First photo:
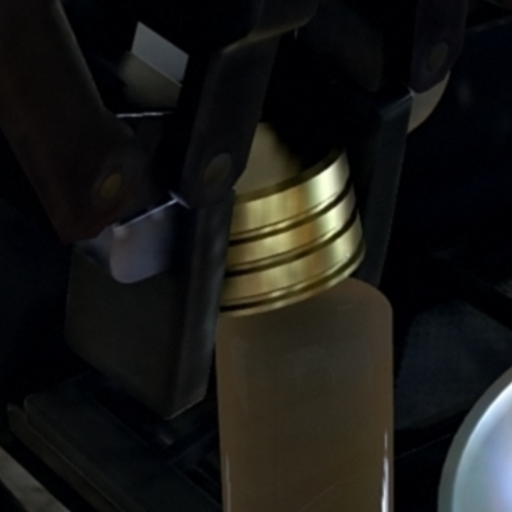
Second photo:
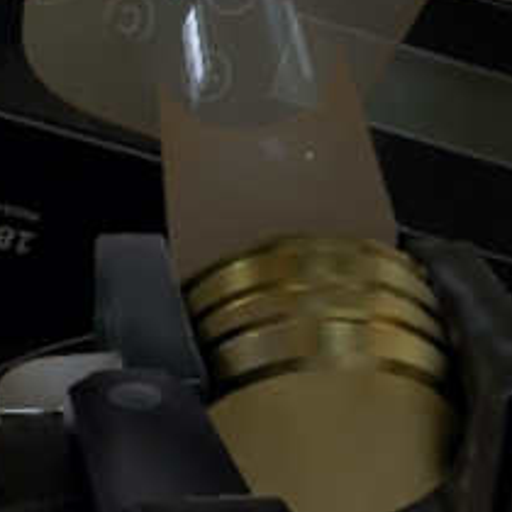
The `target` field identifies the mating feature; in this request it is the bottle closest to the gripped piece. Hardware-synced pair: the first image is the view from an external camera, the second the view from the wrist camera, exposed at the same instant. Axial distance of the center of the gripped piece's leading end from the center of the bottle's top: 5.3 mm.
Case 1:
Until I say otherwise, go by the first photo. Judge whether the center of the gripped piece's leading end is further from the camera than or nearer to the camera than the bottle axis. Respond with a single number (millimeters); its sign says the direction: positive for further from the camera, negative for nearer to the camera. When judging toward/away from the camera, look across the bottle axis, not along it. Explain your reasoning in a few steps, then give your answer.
The first photo: leading end at (256, 270), bottle at (303, 314)
The second photo: leading end at (296, 326), bottle at (282, 245)
Let g be the gap along the axis, d the offset away from the first photo's camera, and s the offset to the right in the first photo
s ≈ -6.3 mm
In the first photo it looks 6.3 mm out along the axis: 0.87 g + 0.5 d + 0.01 s = 6.3
In the second photo it looks 0.0 mm across the axis (right is positive): -0.87 d - 0.49 s = 0.0
Solving: g = 5.3 mm, d = 3.5 mm
Final answer: 3.5
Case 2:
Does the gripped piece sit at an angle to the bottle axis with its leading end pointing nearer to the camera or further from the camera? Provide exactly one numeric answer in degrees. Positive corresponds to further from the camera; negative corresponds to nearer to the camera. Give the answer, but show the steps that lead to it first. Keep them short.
If it were straight, the gripped piece would be seen about 62° from end-on
It's seen about 68° from end-on
Its tail end leans 68 - 62 = 6° further from the camera, so its leading end points nearer to the camera
Final answer: -6
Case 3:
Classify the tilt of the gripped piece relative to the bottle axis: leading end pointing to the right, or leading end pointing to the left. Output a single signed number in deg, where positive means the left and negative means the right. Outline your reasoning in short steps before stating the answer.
Leading end at (256, 270)
10 mm back along its center line: (241, 204)
If it were straight, that would be at (254, 206)
The difference has a component of 12.8 px to the left
At about 7.31 px/mm, that's 12.8 / 7.31 = 1.8 mm
Its tail end leans asin(1.8 / 10) = 10° that way, so its leading end points to the right
Final answer: -10
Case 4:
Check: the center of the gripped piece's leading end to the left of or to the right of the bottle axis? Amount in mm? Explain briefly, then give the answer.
Leading end at (256, 270), bottle at (303, 314)
Gap along the axis ≈ 5.3 mm
Pushed straight on, it lands at (258, 303)
Its miss has a component of 45.3 px to the left
Scale that way ≈ 7.18 px/mm
Offset = 45.3 / 7.18 = 6.3 mm
Final answer: 6.3 mm left
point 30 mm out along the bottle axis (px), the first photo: (298, 117)
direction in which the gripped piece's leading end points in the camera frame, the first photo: [0.18, 0.92, 0.34]
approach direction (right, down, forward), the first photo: [-0.01, 0.90, 0.43]
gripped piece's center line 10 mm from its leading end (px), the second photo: (309, 401)
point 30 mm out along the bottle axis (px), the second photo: (317, 438)
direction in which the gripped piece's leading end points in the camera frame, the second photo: [0.00, -0.71, 0.70]
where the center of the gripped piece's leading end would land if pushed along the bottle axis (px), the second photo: (291, 295)
